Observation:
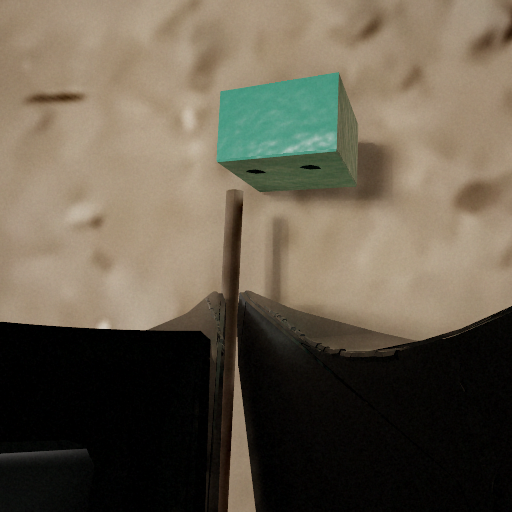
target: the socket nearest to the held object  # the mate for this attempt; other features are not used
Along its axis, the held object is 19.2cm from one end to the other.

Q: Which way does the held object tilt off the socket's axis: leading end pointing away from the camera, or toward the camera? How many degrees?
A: toward, 1°
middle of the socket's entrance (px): (254, 171)
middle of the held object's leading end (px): (235, 190)
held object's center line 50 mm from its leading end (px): (225, 376)
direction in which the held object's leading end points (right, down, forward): [0.05, -0.99, 0.10]
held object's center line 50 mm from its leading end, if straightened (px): (225, 377)
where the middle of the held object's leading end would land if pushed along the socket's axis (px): (236, 170)
